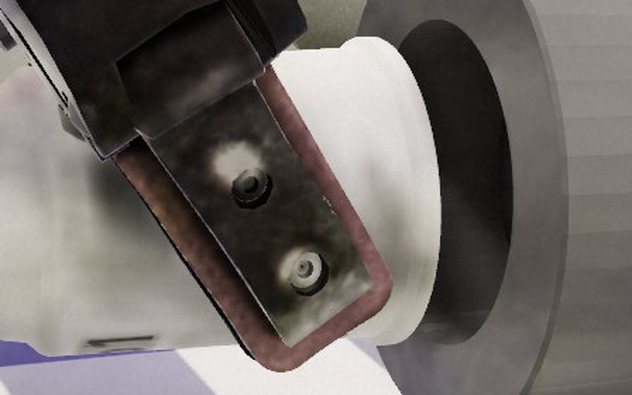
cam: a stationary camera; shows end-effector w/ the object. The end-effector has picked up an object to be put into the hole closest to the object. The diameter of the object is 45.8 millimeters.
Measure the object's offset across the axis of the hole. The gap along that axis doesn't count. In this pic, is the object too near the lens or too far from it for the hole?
Too far
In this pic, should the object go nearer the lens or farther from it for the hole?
Nearer
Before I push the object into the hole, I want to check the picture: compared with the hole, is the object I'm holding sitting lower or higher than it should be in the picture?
lower
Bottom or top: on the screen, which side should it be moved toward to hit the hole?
top
